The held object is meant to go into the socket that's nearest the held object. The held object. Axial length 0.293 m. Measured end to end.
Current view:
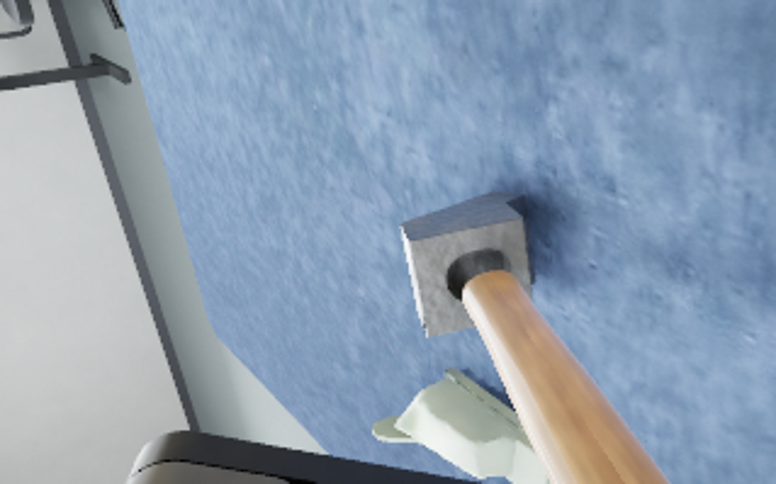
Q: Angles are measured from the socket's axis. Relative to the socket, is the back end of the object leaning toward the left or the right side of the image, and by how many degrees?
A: Toward the left side, 2.1 degrees
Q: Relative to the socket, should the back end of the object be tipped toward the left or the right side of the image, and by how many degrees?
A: Toward the right side, 2.1 degrees
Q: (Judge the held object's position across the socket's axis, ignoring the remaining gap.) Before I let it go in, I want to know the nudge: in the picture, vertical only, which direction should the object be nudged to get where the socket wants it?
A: Up
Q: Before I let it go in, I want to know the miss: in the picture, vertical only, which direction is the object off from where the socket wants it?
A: Down
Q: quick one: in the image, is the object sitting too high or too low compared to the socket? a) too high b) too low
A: b
